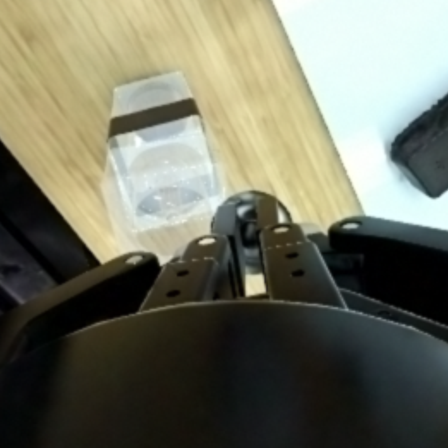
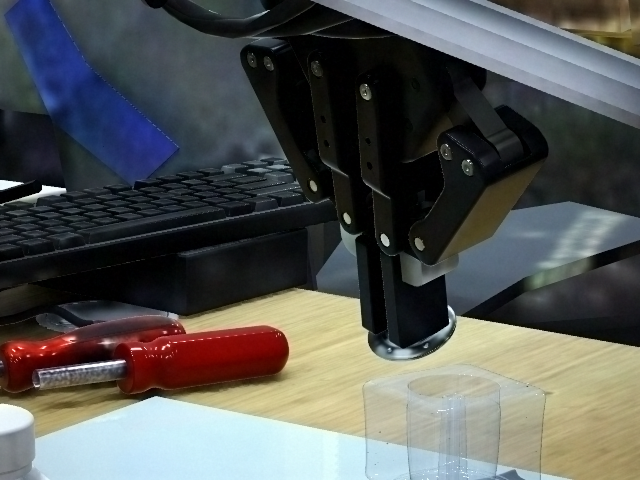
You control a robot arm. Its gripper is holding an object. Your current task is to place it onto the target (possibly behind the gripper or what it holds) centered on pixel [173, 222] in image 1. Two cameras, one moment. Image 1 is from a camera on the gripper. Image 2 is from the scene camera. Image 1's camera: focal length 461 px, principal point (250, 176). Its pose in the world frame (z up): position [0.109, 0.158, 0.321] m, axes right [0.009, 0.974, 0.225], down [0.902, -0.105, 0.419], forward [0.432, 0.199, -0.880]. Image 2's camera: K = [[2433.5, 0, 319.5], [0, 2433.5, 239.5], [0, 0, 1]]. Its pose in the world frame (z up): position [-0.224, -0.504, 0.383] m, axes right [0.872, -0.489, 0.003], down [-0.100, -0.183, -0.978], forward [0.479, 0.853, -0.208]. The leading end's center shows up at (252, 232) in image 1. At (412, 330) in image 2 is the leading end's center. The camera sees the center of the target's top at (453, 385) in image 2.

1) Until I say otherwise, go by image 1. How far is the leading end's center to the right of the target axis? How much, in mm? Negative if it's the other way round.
28
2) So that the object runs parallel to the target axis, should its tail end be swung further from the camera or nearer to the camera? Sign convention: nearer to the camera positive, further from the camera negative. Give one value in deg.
-30
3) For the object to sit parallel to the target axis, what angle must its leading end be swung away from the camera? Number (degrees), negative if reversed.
-30
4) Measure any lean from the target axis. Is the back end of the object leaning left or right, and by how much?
Left, 8°
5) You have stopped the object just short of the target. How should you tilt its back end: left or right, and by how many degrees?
Right, 8°
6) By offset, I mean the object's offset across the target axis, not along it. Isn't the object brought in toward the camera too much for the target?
No
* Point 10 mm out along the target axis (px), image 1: (175, 236)
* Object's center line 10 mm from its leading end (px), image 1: (251, 235)
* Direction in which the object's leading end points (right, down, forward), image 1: [0.04, 0.03, 1.00]
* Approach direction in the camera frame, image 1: [-0.22, -0.42, 0.88]
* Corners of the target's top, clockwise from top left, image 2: (358, 380), (466, 361), (551, 390), (440, 412)
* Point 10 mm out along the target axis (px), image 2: (454, 357)
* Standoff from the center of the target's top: 13 mm
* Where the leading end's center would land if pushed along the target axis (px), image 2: (411, 366)
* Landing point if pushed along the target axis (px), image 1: (244, 215)
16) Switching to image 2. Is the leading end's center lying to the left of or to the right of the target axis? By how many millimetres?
Left, 14 mm
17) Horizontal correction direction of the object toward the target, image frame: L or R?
R
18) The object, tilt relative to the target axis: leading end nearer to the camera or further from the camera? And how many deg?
Further, 27 deg
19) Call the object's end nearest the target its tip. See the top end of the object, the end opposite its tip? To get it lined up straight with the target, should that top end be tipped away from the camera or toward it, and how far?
Away from the camera, 27 degrees.
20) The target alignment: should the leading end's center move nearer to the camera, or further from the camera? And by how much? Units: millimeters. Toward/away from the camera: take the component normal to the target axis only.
Nearer, 24 mm
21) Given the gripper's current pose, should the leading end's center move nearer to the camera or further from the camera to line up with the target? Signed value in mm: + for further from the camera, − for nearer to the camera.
-24
